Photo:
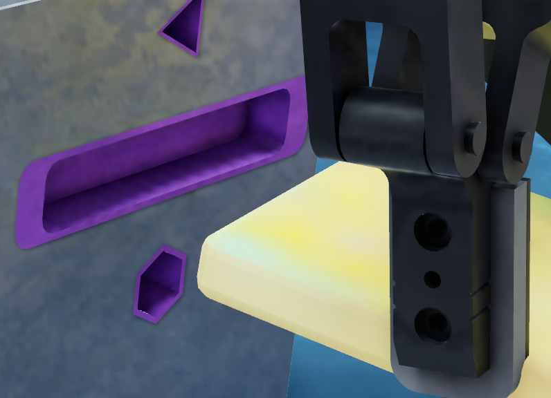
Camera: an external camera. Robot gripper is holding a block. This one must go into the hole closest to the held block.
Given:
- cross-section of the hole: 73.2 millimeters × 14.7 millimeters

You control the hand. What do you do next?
Swing the block's back end 9° nearer to the camera, pivoting on its leading end. Then push it straight in.
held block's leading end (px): (286, 208)
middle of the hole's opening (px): (173, 157)
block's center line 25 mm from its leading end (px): (404, 253)
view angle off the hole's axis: 55°
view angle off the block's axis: 67°
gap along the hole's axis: 29 mm
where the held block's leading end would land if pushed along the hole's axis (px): (170, 161)
